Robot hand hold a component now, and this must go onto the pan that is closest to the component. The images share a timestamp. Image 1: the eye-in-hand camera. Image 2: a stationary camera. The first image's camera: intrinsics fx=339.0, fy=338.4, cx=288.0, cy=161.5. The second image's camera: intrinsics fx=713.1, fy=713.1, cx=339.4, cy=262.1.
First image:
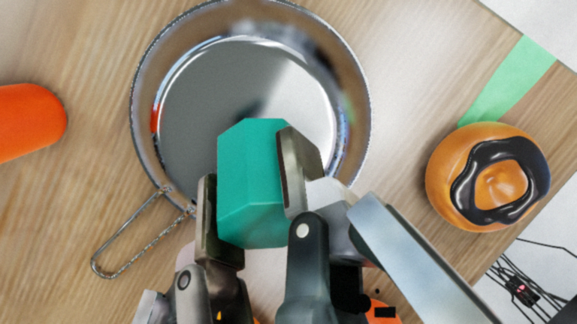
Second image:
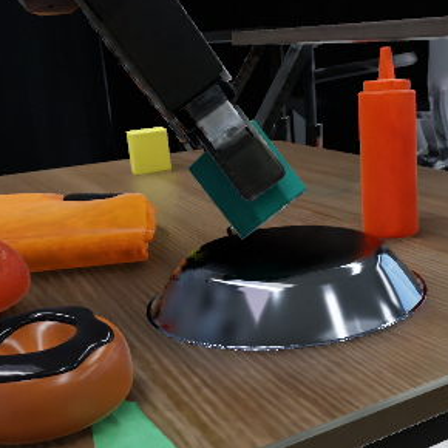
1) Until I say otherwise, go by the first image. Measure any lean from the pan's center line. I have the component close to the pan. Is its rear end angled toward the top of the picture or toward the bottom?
Bottom
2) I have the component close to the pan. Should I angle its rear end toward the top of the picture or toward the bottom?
Top
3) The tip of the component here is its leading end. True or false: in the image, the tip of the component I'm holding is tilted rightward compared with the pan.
False
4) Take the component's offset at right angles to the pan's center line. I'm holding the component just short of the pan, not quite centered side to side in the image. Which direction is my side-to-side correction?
Leftward.
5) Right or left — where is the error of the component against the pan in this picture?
Right
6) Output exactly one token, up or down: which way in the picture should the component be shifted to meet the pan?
up
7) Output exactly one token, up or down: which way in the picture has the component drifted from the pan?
down
